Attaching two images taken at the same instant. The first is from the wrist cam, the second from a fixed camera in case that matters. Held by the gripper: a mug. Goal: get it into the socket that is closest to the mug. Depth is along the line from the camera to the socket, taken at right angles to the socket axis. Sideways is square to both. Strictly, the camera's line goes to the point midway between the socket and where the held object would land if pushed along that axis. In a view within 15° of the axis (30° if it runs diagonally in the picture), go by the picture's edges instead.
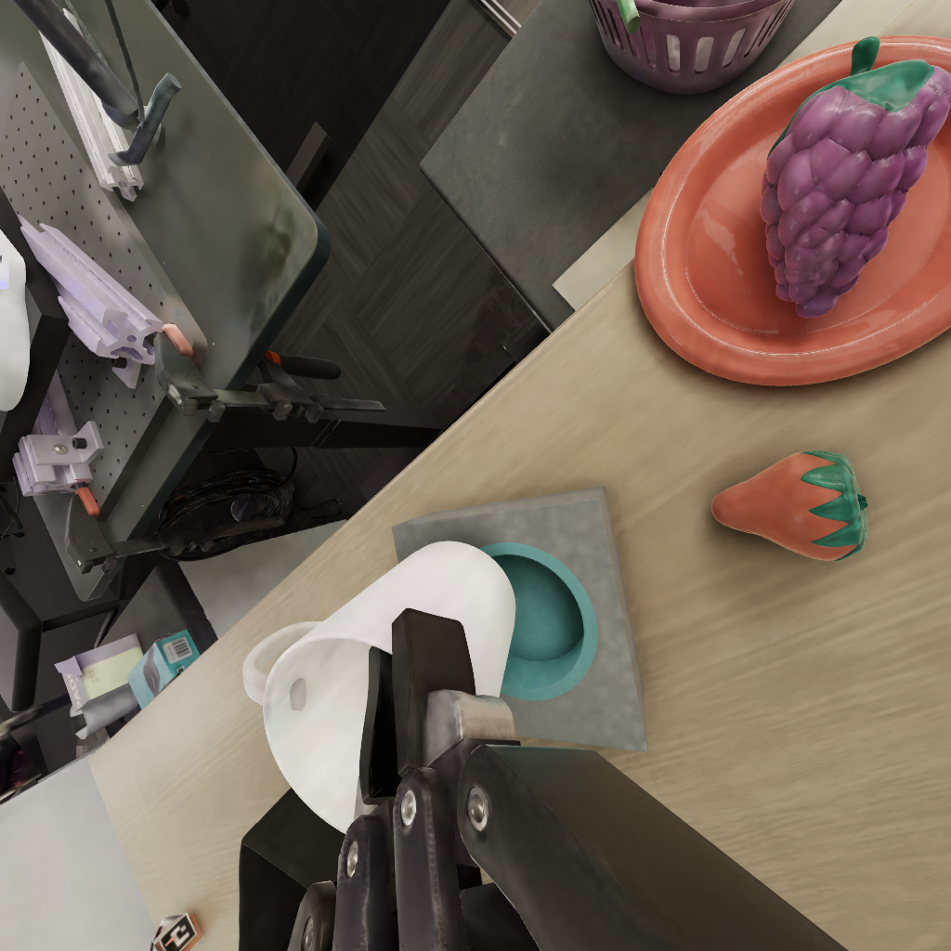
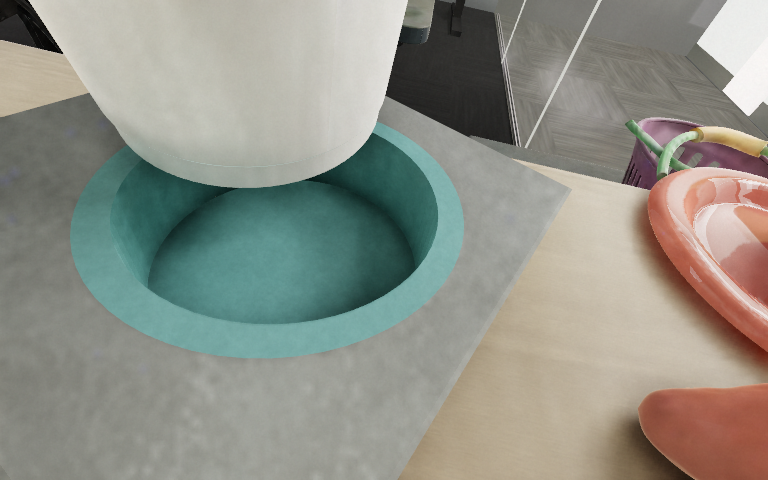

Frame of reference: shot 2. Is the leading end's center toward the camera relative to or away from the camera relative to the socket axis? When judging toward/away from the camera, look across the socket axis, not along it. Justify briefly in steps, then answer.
Shot 2: leading end at (255, 94), socket at (290, 191)
Shot 1: leading end at (455, 599), socket at (514, 621)
Let g be the gap along the axis, d the offset away from shot 2's camera, and s the offset to the right in shot 2
s ≈ -6.5 mm
In shot 2 it looks 25.0 mm out along the axis: 0.76 g + 0.65 d + 0.03 s = 25.0
In shot 1 it looks -30.6 mm across the axis (right is positive): -1.0 d + 0.01 s = -30.6
Solving: g = 7.0 mm, d = 30.5 mm
=> away
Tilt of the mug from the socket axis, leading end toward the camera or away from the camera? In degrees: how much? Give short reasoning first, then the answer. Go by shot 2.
If it were straight, the mug would be seen about 62° from end-on
It's seen about 53° from end-on
Its rear end leans 62 - 53 = 9° toward the camera, so its leading end points away from the camera
=> away, 9°
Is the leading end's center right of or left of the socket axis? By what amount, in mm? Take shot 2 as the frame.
left, 6.5 mm
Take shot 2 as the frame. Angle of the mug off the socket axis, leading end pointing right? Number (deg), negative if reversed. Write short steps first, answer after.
Leading end at (255, 94)
20 mm back along its center line: (244, 16)
If it were straight, that would be at (247, 9)
The difference has a component of 3.7 px left
At about 4.84 px/mm, that's 3.7 / 4.84 = 0.8 mm
Its rear end leans asin(0.8 / 20) = 2° that way, so its leading end points right
=> 2
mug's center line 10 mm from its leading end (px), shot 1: (448, 610)
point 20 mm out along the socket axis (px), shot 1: (501, 642)
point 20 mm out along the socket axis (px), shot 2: (287, 111)
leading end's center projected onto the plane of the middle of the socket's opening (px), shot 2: (257, 118)
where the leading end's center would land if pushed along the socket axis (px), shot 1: (461, 594)
